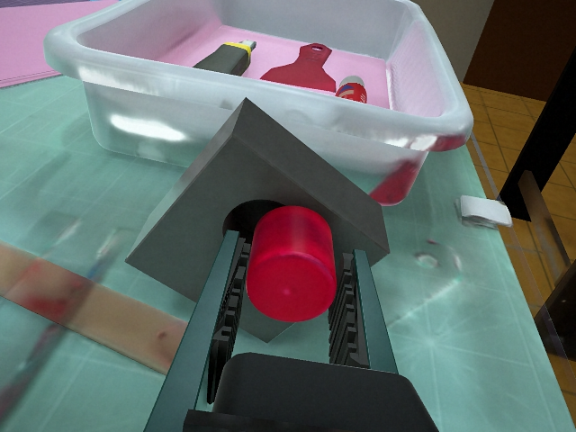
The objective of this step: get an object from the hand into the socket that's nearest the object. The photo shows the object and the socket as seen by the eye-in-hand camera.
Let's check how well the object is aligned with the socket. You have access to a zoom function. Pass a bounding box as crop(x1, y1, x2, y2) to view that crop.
crop(170, 120, 440, 390)
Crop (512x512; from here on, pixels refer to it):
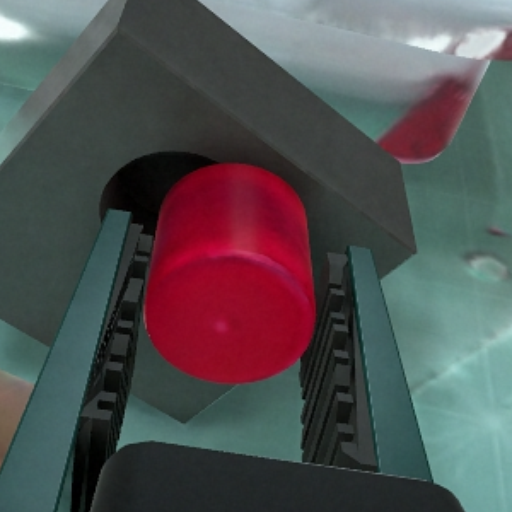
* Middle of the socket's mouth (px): (176, 215)
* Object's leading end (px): (232, 225)
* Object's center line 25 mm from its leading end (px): (226, 311)
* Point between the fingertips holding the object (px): (228, 289)
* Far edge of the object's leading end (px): (223, 282)
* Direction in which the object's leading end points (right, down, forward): [0.05, -0.54, 0.84]
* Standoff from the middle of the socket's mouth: 1.8 mm
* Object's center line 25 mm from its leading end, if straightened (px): (224, 317)
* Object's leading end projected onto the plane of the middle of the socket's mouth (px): (232, 219)
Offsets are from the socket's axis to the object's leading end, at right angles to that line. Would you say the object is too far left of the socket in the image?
No
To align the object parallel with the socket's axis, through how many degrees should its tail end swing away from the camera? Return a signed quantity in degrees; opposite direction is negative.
4
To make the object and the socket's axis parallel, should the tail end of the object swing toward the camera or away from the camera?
Away
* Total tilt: 4°
